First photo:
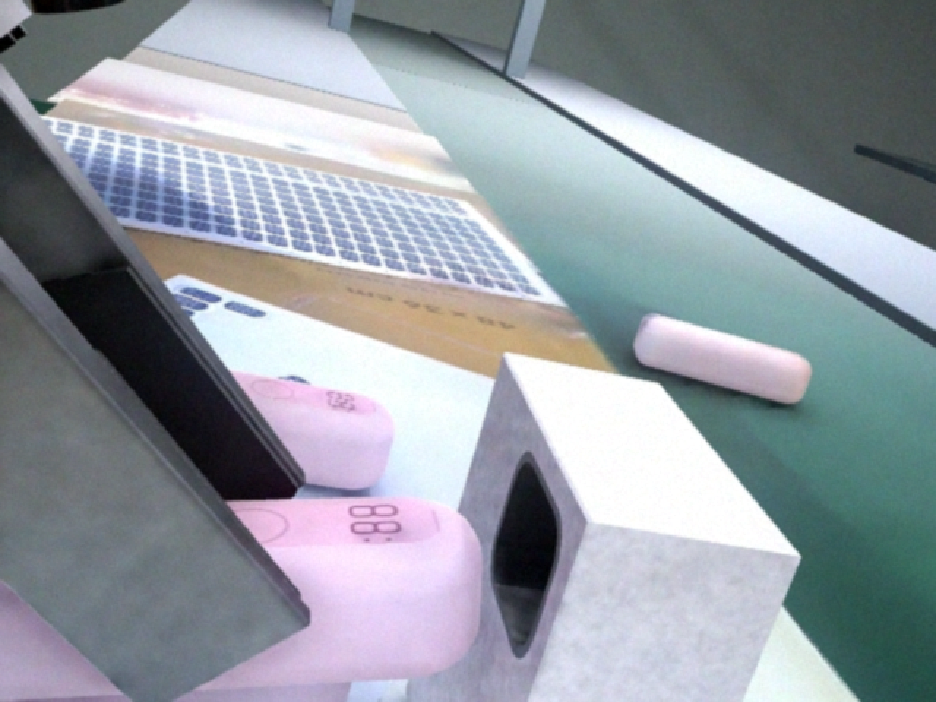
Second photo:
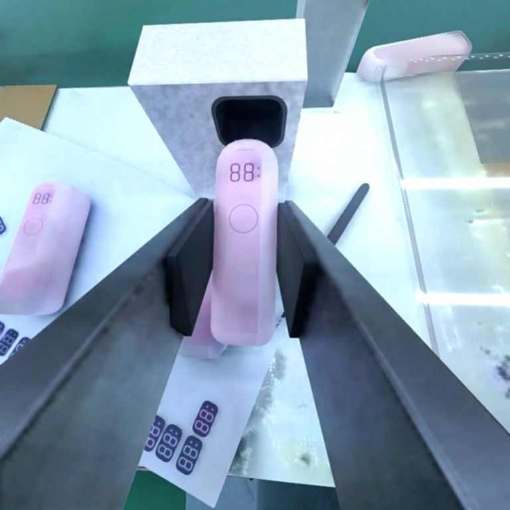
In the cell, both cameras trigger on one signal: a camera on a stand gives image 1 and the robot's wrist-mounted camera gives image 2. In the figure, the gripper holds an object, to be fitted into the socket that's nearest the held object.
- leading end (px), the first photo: [479, 580]
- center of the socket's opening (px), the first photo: [522, 550]
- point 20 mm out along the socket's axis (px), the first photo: [412, 532]
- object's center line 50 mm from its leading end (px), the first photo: [186, 592]
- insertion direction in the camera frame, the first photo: [0.95, 0.19, 0.23]
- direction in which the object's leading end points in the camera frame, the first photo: [0.99, -0.01, 0.16]
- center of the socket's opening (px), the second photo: [250, 125]
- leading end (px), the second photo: [249, 148]
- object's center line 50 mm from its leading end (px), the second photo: [246, 244]
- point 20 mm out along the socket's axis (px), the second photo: [248, 160]
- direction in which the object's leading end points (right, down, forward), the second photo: [0.03, -1.00, 0.05]
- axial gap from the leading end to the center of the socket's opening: 5.8 mm
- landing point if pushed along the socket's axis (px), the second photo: [249, 139]
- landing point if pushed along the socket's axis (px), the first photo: [510, 585]
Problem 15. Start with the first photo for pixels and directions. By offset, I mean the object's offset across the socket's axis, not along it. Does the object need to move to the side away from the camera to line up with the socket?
No
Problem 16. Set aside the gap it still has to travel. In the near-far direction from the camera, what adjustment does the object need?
Move it nearer the camera.
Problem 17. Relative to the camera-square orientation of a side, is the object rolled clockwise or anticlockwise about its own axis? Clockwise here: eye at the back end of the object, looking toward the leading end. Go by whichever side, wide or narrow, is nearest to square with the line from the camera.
clockwise
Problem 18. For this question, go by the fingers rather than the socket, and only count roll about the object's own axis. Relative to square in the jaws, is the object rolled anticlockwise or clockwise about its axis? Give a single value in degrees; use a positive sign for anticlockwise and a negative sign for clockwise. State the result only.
7
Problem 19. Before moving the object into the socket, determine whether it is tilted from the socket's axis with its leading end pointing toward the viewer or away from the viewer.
toward
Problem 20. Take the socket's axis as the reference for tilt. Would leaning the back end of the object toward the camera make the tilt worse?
No
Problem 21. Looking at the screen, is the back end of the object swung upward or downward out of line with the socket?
downward
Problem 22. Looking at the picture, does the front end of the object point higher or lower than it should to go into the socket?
higher
